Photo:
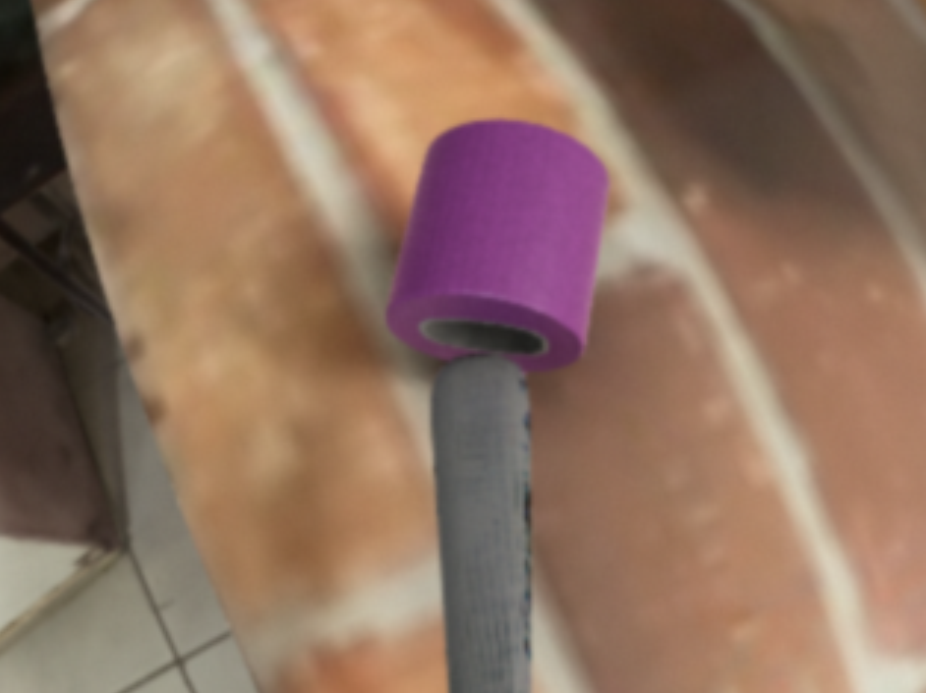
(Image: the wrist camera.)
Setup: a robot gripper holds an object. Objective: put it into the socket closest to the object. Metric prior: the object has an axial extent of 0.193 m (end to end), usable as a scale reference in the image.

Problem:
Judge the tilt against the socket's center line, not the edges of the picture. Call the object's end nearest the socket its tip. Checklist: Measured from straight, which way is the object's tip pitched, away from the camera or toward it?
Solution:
The tip is pitched 8° away from the camera.
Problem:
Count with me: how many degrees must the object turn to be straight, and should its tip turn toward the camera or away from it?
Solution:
8 degrees, toward the camera.
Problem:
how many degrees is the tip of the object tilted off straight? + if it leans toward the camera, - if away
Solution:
-8°
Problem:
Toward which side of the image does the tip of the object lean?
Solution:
Left
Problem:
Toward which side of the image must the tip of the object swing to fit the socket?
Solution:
Right
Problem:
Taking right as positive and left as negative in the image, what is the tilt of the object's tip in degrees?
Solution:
-11°
